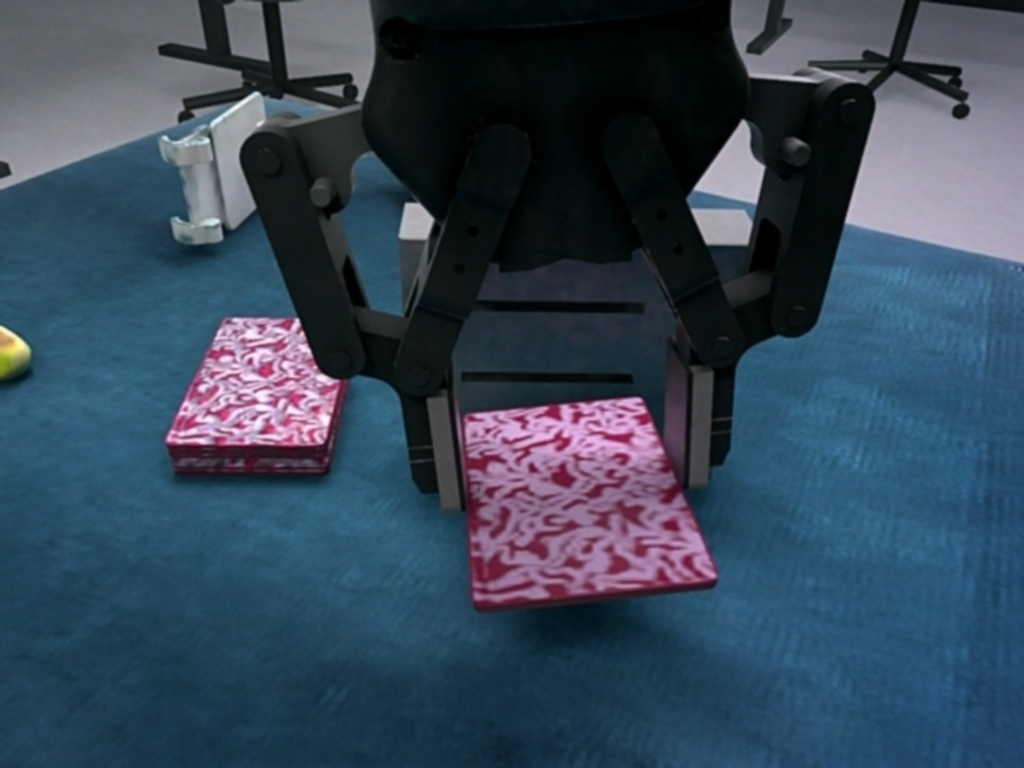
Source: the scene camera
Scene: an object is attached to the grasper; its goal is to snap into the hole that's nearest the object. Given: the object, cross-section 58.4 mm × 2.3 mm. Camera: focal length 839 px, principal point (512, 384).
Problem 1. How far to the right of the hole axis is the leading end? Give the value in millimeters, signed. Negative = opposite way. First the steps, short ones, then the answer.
Leading end at (552, 408), hole at (548, 377)
Gap along the axis ≈ 21.3 mm
Pushed straight in, it lands at (548, 370)
Its miss has a component of 1.3 px right
Scale that way ≈ 2.9 px/mm
Offset = 1.3 / 2.9 = 0.4 mm
Answer: 0.4

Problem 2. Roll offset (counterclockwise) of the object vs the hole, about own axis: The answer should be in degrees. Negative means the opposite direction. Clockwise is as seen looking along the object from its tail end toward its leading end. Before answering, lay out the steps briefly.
Across its leading end, its midline runs from (464, 416) to (639, 399)
Matched to the hole, that would run from (464, 409) to (639, 406)
So it's rolled about 5° counterclockwise
Answer: 5

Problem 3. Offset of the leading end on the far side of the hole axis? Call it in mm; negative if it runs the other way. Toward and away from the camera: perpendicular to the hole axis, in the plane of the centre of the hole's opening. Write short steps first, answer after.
Leading end at (552, 408), hole at (548, 377)
Gap along the axis ≈ 21.3 mm
Pushed straight in, it lands at (548, 370)
Its miss has a component of 6.9 px to the near side
Scale that way ≈ 2.36 px/mm
Offset = 6.9 / 2.36 = 2.9 mm
Answer: -2.9

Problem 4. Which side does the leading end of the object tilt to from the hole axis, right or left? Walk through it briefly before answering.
Leading end at (552, 408)
50 mm back along its center line: (574, 499)
If it were straight, that would be at (563, 518)
The difference has a component of 12.1 px right
At about 3.66 px/mm, that's 12.1 / 3.66 = 3.3 mm
Its tail end leans asin(3.3 / 50) = 4° that way, so its leading end points left
Answer: left

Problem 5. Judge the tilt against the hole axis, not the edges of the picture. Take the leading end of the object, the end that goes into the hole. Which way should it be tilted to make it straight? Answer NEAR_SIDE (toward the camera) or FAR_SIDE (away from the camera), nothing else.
NEAR_SIDE

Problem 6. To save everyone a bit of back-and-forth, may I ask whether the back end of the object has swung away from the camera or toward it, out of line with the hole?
Toward
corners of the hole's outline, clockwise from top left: (461, 371), (635, 373), (634, 383), (461, 381)
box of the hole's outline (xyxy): [461, 371, 635, 383]
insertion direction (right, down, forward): [-0.02, -0.58, 0.81]
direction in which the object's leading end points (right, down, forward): [-0.07, -0.47, 0.88]
